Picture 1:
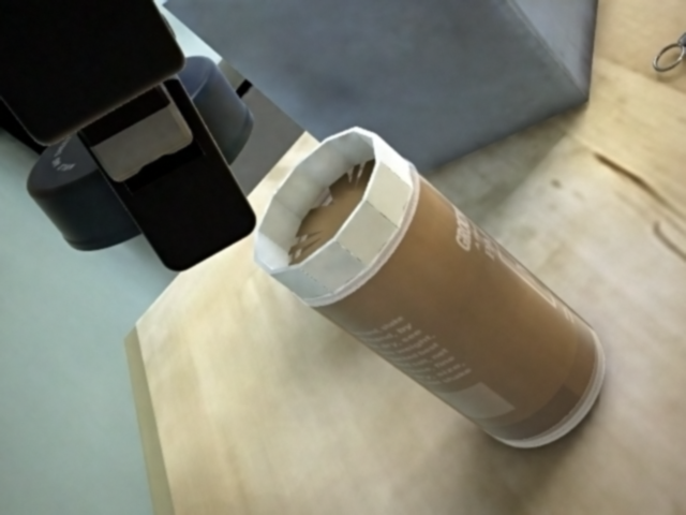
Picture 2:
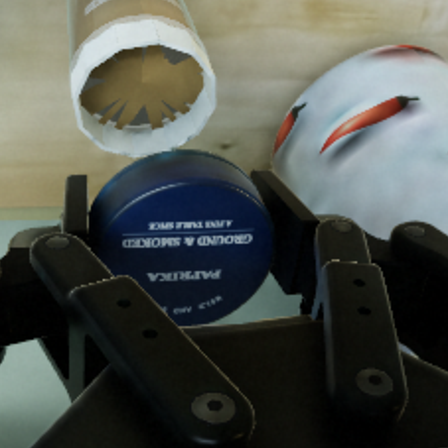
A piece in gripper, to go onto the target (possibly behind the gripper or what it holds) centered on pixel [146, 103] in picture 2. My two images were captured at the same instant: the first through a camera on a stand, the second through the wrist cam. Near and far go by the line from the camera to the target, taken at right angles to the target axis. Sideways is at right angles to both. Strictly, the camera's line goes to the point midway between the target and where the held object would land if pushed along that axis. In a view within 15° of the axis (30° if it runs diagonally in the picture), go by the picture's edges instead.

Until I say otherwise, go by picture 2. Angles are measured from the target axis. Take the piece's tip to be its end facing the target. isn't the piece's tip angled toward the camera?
no

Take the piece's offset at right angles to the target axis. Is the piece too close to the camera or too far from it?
Too far
